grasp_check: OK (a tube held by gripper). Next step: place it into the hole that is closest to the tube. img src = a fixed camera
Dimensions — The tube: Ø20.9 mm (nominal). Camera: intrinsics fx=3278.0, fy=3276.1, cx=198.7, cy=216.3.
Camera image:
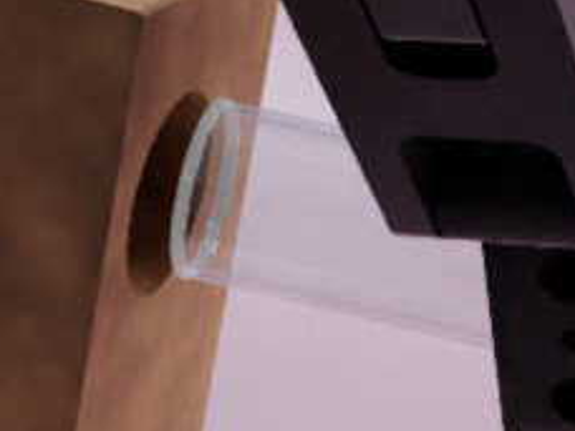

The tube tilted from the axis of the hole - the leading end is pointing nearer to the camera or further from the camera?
nearer
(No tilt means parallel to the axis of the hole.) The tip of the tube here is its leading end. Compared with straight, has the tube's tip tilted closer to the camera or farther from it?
Closer to the camera.
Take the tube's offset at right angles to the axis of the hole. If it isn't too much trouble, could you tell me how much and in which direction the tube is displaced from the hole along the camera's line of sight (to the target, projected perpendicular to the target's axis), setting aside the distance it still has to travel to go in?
3 mm away from the camera
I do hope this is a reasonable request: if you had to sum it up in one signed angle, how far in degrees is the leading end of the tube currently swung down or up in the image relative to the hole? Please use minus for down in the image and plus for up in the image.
-2°
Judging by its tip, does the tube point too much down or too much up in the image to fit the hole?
down
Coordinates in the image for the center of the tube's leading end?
(198, 186)
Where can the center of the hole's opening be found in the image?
(170, 194)
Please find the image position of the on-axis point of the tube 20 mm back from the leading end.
(369, 226)
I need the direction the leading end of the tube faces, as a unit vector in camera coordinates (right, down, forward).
[-0.95, -0.22, 0.22]
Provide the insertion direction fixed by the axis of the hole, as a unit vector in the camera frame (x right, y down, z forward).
[-0.92, -0.26, 0.30]
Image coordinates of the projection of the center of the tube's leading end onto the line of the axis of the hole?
(187, 198)
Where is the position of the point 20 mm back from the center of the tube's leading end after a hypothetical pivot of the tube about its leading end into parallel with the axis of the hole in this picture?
(365, 233)
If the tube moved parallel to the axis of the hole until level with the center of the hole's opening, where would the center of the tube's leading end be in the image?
(181, 181)
